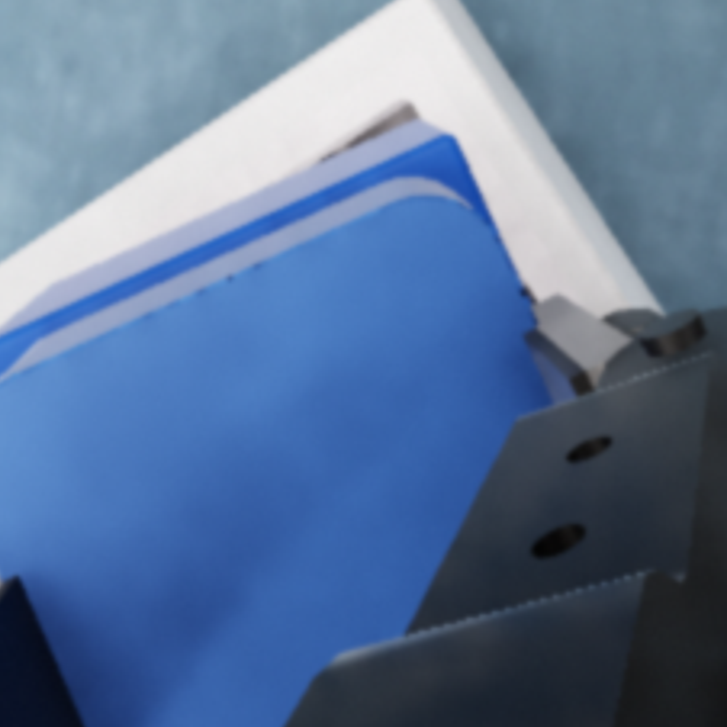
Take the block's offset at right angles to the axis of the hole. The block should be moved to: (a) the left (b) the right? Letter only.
b

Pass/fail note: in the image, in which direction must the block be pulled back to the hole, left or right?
Right

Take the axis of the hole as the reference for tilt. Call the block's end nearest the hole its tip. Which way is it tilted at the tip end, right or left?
left

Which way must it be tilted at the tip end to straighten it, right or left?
right

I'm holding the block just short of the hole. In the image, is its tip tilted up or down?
Down

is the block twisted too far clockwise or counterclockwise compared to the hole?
clockwise
